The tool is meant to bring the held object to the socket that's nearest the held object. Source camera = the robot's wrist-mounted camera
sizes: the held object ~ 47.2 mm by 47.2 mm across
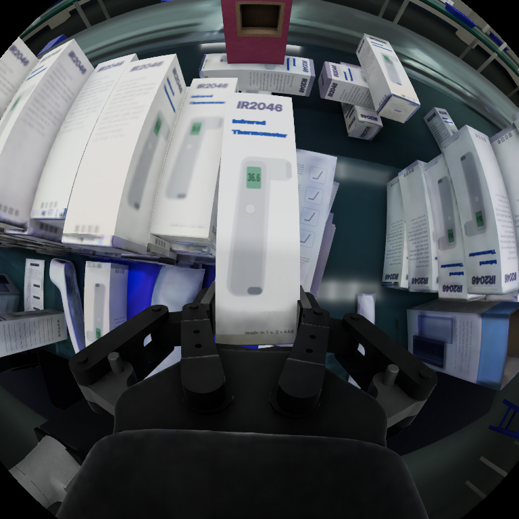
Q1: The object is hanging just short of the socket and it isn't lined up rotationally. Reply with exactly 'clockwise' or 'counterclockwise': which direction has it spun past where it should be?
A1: clockwise
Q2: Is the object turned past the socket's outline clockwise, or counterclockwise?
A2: clockwise
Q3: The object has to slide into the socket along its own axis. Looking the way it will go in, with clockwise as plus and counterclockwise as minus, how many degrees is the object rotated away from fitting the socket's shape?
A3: +6°
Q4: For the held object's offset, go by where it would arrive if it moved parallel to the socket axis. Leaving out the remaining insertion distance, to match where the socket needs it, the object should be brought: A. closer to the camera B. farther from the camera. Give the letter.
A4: A
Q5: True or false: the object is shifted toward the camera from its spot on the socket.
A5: False
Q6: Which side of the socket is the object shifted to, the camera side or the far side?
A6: The far side, 10.3 mm.
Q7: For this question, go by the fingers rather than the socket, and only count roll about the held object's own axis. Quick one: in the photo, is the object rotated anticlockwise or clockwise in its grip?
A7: It's rotated clockwise in its grip.
